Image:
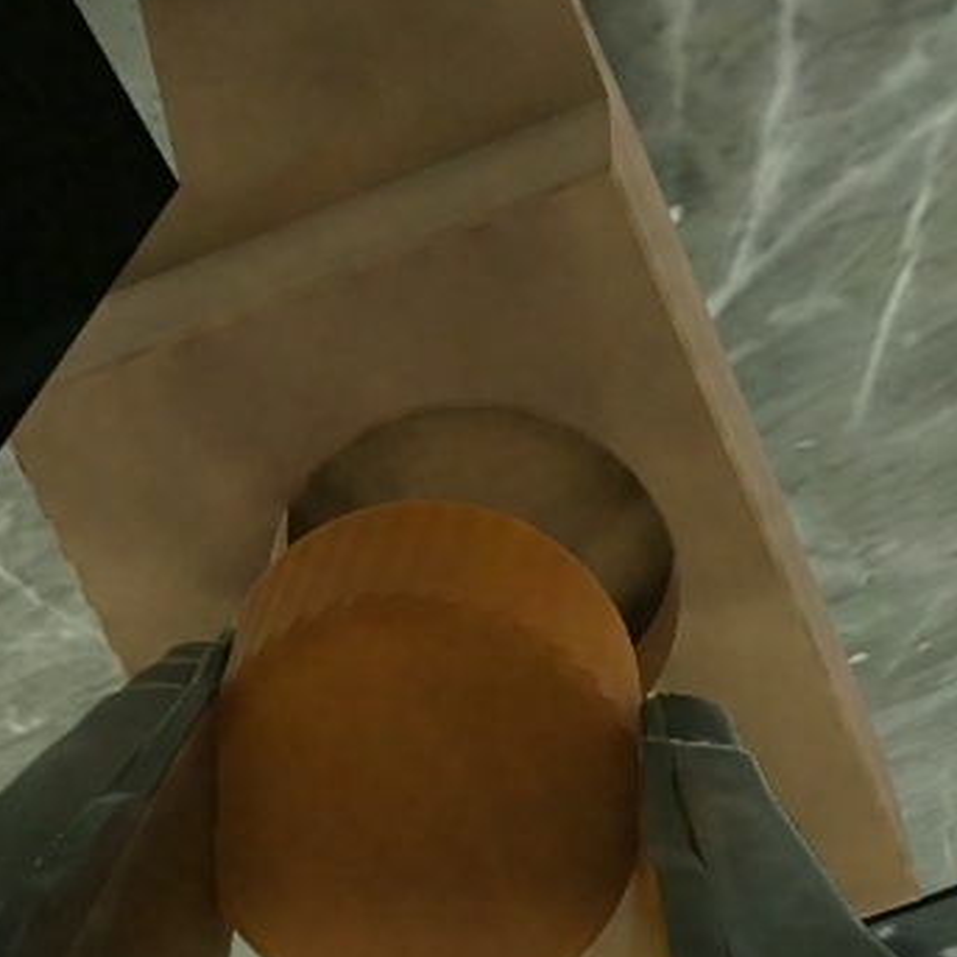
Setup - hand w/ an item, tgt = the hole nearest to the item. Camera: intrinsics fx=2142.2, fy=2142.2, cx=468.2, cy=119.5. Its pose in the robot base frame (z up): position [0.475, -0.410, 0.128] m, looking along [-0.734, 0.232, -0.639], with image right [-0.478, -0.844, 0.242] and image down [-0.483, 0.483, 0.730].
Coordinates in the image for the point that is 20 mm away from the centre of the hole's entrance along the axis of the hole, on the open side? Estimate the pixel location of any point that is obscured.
(457, 740)
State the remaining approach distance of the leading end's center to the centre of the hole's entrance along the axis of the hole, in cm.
1.0 cm
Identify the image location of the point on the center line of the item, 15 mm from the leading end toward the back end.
(414, 812)
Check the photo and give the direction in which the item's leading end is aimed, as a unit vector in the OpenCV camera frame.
[0.04, -0.18, 0.98]
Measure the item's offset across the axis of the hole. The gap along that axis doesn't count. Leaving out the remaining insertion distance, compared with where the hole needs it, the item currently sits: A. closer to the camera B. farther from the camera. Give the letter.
B
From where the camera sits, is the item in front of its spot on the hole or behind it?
behind
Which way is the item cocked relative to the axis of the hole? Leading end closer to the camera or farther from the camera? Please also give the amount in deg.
Farther, 3 degrees
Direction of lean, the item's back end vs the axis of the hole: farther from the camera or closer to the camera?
Closer
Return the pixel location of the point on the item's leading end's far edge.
(405, 893)
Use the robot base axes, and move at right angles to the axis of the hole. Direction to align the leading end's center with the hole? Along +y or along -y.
-y
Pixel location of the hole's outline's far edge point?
(450, 777)
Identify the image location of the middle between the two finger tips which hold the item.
(426, 627)
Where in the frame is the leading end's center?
(429, 701)
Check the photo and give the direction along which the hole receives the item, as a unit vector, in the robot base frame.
[-0.62, 0.07, -0.78]
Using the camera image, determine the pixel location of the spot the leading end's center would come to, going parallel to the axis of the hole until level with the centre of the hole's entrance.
(439, 628)
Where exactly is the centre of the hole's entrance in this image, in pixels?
(473, 594)
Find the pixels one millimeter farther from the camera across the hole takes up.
12.9
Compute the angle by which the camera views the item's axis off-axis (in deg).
26 degrees
